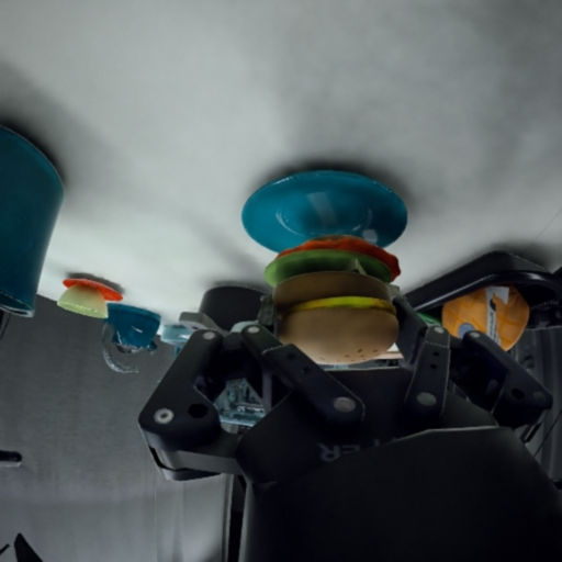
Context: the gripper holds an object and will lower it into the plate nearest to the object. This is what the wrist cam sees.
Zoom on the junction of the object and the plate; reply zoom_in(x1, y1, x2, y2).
zoom_in(150, 90, 450, 390)
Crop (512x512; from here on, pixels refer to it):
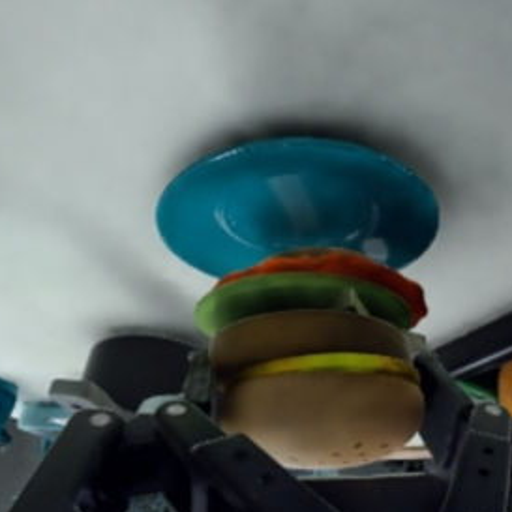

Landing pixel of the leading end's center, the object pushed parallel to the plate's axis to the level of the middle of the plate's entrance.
(315, 251)

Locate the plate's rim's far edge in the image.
(299, 289)

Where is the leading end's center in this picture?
(316, 279)

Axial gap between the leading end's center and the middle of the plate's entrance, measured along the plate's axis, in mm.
11.5 mm

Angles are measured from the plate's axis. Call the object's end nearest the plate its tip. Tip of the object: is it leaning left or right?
Left.

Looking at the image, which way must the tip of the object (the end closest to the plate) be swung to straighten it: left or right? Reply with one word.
right

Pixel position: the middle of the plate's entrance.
(297, 235)

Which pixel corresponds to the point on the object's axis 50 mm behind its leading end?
(319, 416)

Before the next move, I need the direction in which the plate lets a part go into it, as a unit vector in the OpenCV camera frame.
[0.06, -0.94, 0.33]

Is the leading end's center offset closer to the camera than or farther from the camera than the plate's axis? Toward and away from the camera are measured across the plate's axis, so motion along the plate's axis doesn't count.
Farther

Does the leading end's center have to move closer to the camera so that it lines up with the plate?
Yes

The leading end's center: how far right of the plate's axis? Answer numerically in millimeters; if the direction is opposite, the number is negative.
6.6

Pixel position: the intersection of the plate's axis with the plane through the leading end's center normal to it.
(297, 264)

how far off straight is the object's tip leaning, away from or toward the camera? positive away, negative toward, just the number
+2.0°
